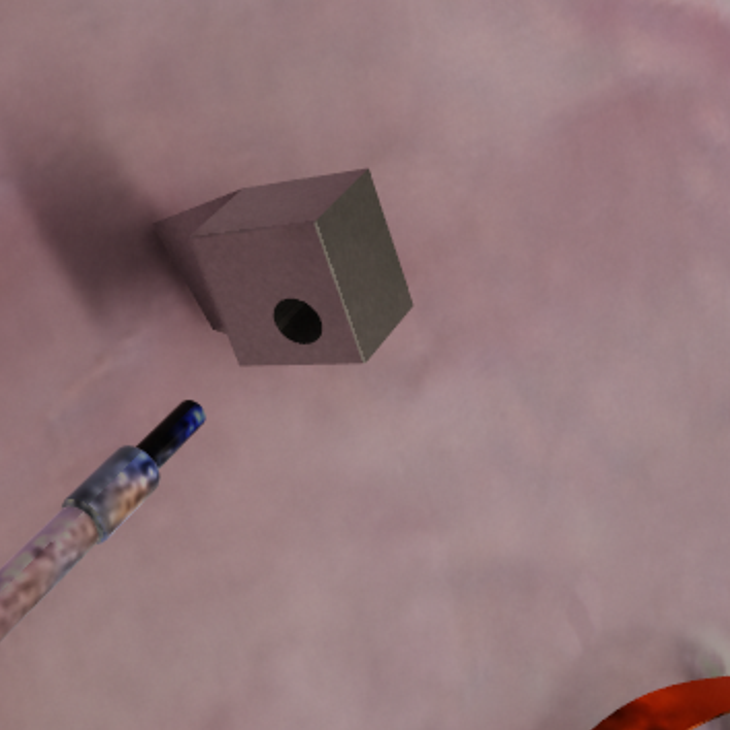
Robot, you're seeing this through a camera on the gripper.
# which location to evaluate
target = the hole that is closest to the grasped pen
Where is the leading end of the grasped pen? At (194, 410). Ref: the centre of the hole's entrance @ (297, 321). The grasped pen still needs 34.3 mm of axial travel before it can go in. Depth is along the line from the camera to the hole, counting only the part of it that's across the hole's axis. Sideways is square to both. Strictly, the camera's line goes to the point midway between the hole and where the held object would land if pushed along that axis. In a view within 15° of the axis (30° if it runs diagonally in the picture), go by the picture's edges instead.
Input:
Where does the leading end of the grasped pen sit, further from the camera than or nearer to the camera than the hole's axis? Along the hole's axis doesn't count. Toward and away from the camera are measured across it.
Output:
Further
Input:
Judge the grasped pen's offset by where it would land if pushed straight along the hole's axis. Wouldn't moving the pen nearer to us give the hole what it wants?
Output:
Yes
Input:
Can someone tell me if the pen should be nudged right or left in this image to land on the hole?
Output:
It should be nudged right.
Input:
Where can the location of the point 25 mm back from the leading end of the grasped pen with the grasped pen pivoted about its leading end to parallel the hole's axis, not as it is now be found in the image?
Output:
(122, 486)
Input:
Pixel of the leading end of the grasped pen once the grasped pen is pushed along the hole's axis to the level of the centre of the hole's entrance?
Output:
(280, 320)
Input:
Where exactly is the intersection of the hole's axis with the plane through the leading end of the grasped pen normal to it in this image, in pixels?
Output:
(212, 412)
